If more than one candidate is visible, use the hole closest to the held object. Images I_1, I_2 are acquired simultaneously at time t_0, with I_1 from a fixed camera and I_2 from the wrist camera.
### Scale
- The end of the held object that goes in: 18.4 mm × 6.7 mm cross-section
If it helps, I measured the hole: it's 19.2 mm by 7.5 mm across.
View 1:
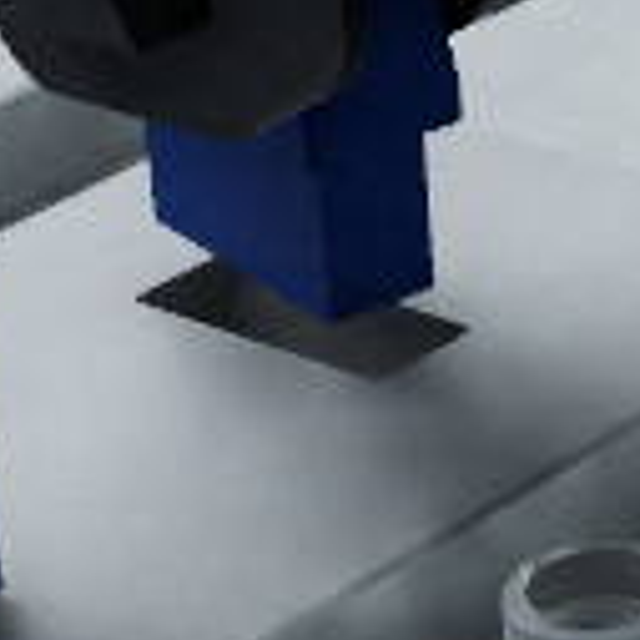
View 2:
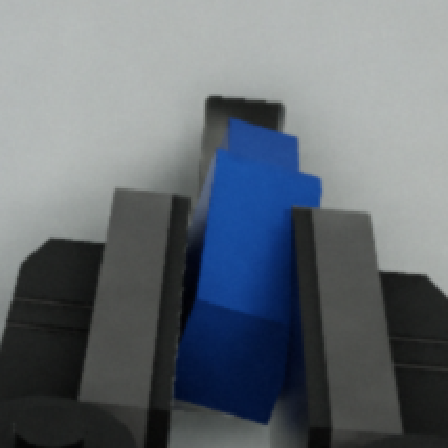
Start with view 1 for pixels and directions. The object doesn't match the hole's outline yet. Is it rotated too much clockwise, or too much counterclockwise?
It's rotated too much clockwise.
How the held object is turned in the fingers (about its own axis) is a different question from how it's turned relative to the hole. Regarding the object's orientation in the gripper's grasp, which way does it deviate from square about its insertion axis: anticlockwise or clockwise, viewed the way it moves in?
Clockwise
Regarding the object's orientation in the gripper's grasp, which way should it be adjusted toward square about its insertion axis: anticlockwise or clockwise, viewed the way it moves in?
Anticlockwise
